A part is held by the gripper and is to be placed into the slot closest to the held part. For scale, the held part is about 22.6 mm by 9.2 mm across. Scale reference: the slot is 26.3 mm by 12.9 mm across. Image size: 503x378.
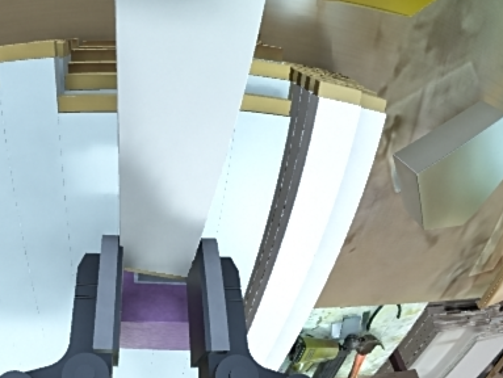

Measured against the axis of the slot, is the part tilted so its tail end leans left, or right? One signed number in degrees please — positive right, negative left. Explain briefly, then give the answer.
Leading end at (153, 269)
50 mm back along its center line: (169, 166)
If it were straight, that would be at (168, 166)
The difference has a component of 1.5 px right
At about 4.3 px/mm, that's 1.5 / 4.3 = 0.3 mm
Its tail end leans asin(0.3 / 50) = 0° that way
Final answer: 0
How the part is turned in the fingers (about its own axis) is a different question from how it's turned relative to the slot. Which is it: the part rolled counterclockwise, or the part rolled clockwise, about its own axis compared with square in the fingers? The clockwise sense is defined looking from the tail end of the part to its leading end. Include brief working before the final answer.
Across its leading end, its midline runs from (122, 264) to (185, 274)
Square in the fingers, that would run from (121, 268) to (185, 270)
So it's rolled about 9° clockwise
Final answer: clockwise
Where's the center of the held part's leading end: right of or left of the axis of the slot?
left
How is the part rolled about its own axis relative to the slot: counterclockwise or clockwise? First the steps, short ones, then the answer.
Across its leading end, its midline runs from (122, 264) to (185, 274)
Matched to the slot, that would run from (121, 268) to (185, 270)
So it's rolled about 8° clockwise
Final answer: clockwise
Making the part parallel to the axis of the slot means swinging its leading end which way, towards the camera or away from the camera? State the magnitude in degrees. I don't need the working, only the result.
0°
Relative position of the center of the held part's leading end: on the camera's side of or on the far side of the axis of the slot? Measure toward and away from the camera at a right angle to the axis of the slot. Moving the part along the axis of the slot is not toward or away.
camera's side
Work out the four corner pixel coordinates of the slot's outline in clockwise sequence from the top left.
(138, 254), (199, 256), (200, 283), (137, 281)
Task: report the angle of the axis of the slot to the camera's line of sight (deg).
29
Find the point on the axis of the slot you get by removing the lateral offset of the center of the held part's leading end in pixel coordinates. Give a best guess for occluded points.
(176, 240)
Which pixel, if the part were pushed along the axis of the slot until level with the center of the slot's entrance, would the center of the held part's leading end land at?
(149, 295)
